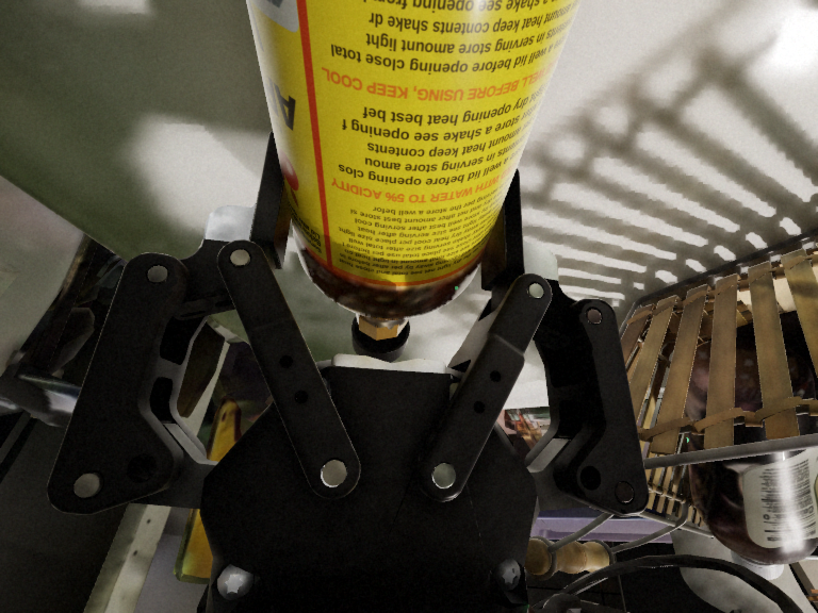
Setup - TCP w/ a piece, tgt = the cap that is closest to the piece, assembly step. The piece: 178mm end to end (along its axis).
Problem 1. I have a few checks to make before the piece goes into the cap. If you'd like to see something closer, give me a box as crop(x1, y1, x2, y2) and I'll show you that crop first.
crop(250, 140, 500, 390)
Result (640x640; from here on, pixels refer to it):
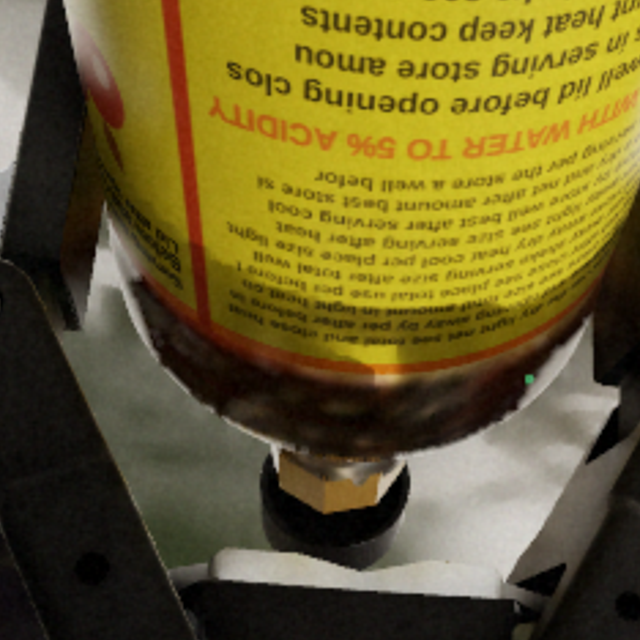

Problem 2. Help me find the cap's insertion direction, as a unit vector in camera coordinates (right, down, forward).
[-0.11, 0.54, 0.83]

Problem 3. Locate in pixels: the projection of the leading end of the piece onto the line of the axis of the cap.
(338, 449)

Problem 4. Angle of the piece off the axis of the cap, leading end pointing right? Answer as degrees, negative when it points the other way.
1

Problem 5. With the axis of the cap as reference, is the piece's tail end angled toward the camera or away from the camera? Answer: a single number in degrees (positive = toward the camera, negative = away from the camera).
0

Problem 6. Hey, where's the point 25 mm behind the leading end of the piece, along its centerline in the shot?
(342, 381)

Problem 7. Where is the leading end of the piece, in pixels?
(336, 456)

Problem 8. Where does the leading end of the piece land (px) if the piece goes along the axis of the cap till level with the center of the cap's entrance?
(333, 486)

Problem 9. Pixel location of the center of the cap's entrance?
(335, 479)

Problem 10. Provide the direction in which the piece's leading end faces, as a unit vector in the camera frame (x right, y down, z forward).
[-0.10, 0.54, 0.84]

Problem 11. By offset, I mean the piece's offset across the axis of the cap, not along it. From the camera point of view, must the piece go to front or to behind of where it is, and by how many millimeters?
To behind, 1.6 mm

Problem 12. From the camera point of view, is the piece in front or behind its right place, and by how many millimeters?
In front, 1.6 mm
